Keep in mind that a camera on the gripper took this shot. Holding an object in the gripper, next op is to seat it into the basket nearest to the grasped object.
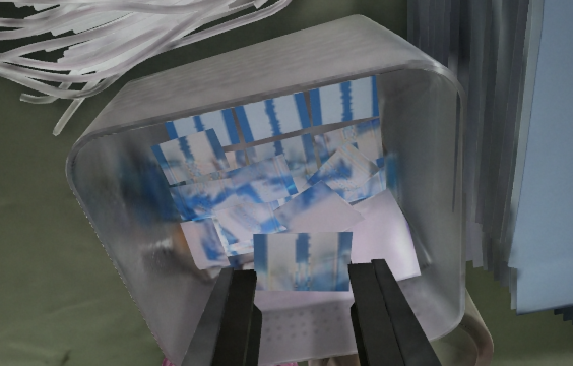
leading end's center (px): [301, 258]
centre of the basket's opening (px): [287, 255]
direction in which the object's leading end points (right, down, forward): [0.02, -0.43, 0.90]
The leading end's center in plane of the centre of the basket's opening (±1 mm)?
no
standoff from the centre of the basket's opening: 0.0207 m
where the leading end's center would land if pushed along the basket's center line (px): [296, 218]
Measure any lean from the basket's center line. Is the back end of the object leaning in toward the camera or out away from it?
toward
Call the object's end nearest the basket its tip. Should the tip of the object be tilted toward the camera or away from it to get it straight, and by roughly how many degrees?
Toward the camera, 9.6°
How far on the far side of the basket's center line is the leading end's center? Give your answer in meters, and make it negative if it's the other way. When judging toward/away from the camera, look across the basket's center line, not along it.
-0.0179
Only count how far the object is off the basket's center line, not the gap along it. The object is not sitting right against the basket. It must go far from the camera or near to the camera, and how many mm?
Far from the camera, by 17.9 mm.
